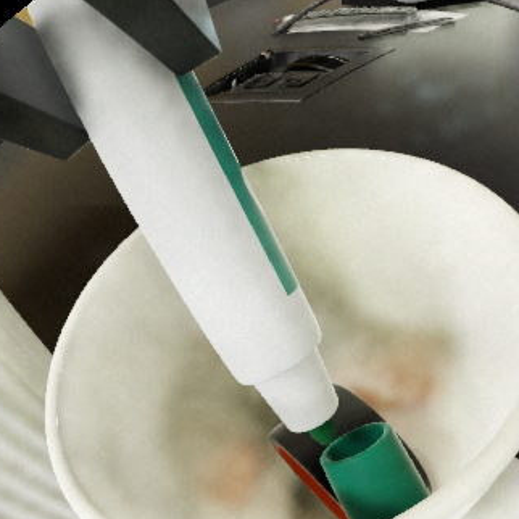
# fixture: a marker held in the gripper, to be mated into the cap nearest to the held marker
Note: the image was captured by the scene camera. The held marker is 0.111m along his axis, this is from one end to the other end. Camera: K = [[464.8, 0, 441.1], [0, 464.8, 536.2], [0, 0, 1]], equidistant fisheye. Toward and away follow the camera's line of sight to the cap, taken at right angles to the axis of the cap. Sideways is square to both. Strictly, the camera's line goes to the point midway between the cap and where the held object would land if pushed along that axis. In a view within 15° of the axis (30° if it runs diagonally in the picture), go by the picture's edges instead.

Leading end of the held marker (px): (329, 440)
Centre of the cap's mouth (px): (354, 442)
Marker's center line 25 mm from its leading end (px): (269, 338)
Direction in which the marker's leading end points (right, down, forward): [0.29, 0.60, 0.74]
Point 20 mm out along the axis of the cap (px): (313, 356)
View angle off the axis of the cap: 70°
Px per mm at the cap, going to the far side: 1.7
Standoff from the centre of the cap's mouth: 3.6 mm
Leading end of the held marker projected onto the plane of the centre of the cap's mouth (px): (337, 455)
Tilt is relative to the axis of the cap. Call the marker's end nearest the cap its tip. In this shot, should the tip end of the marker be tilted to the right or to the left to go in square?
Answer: It should be tilted to the left.
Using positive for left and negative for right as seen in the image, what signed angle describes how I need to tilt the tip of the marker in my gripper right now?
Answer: 3°
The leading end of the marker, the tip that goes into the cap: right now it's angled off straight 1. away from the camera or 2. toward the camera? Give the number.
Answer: 1
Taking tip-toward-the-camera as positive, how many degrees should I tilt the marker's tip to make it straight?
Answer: 12 degrees
